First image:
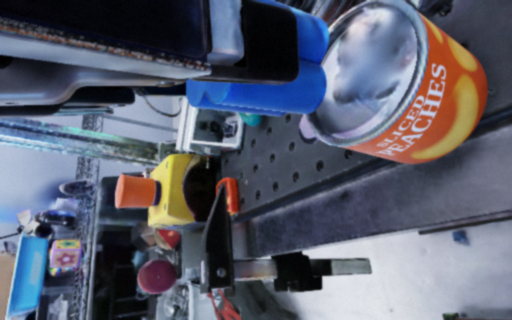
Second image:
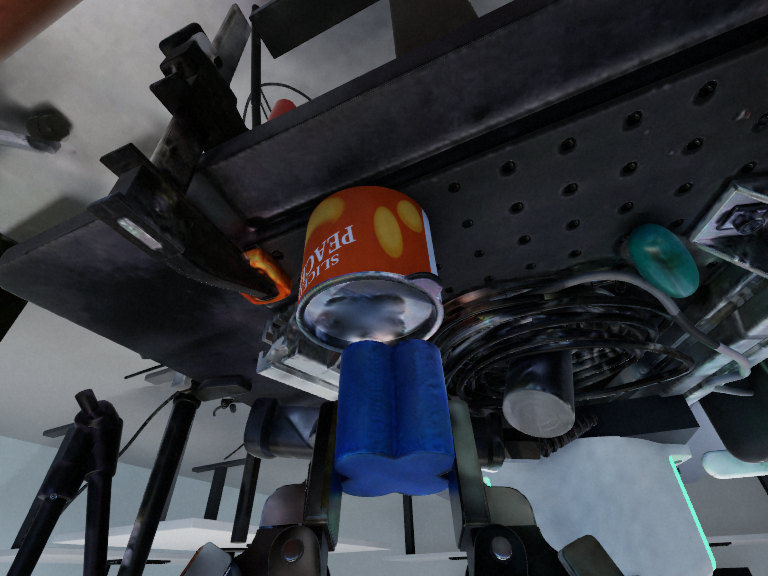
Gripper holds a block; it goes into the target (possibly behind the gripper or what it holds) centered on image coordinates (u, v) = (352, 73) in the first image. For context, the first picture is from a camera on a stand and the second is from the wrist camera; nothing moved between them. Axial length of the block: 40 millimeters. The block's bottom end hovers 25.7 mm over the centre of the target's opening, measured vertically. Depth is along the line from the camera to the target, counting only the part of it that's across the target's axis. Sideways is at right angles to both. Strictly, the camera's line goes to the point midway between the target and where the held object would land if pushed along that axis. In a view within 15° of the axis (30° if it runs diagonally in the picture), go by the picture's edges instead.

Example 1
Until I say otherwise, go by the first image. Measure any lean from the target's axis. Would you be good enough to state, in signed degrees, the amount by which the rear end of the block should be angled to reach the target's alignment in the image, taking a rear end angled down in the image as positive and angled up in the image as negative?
-7°

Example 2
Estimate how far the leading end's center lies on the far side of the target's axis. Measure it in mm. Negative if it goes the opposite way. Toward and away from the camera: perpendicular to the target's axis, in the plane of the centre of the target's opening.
4.8

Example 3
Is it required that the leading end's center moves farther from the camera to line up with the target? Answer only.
No
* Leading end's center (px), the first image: (294, 70)
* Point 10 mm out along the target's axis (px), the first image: (336, 66)
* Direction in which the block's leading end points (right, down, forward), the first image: [0.82, 0.00, 0.57]
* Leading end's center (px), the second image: (390, 368)
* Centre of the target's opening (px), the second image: (370, 320)
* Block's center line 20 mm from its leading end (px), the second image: (392, 417)
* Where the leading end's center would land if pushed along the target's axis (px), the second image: (388, 313)
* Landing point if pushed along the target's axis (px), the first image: (336, 87)

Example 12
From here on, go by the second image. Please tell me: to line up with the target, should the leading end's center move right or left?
Left

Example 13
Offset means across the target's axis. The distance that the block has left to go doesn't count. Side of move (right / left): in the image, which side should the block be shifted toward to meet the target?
Left
